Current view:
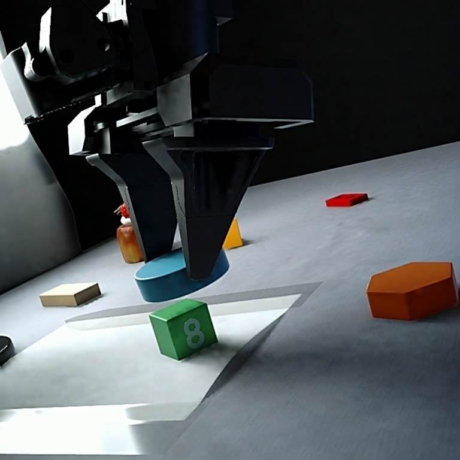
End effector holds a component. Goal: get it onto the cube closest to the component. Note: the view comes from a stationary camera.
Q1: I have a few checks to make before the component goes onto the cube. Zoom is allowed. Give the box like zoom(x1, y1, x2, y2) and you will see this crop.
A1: zoom(80, 200, 260, 380)
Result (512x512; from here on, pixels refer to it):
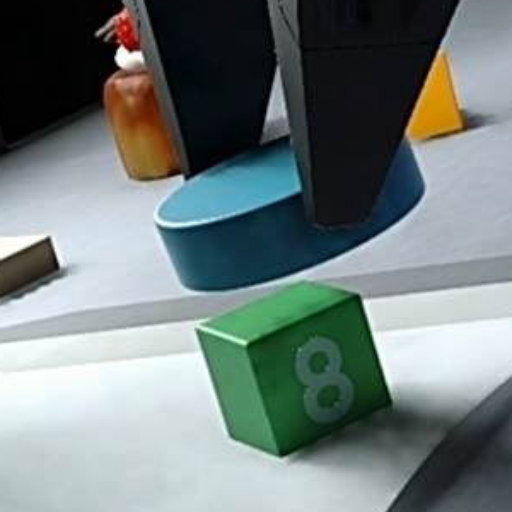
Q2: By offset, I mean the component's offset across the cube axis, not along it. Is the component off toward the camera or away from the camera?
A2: toward the camera
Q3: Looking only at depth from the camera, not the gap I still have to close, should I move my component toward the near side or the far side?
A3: Toward the far side.
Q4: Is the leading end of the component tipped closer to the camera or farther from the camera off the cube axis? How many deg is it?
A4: Farther, 2 deg
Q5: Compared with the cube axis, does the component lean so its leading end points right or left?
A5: Right
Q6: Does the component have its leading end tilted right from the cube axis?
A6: Yes
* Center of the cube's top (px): (275, 309)
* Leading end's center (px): (303, 233)
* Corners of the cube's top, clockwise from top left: (190, 326), (303, 277), (363, 291), (244, 344)
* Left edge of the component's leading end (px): (179, 282)
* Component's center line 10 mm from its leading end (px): (285, 187)
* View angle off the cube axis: 75 deg
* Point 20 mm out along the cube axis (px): (247, 217)
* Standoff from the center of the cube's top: 17 mm
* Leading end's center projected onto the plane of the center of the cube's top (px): (327, 311)
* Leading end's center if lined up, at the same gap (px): (252, 233)
